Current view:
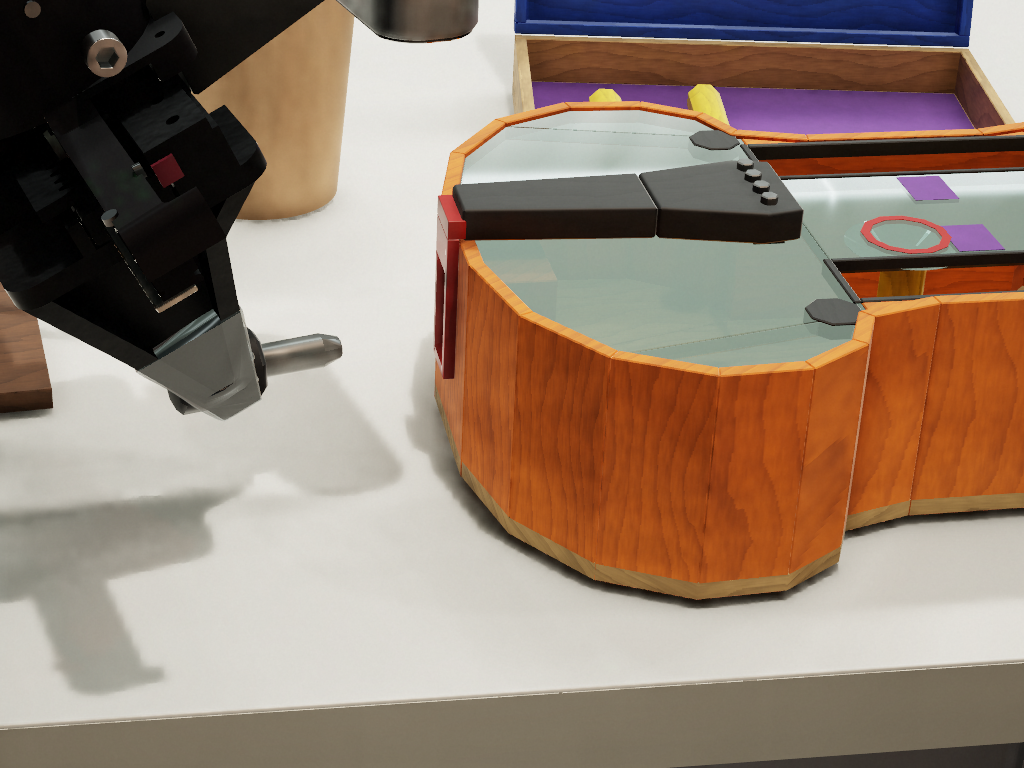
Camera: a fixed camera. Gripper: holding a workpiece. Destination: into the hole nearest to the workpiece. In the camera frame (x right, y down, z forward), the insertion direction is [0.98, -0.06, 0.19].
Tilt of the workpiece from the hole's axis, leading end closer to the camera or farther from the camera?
farther
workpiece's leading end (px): [339, 346]
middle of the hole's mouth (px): [439, 309]
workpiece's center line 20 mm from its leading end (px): [262, 361]
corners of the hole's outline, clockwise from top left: [437, 256], [444, 273], [442, 362], [435, 343]
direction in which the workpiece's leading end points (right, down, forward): [0.92, -0.19, 0.35]
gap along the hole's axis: 25.7 mm
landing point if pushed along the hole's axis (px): [441, 340]
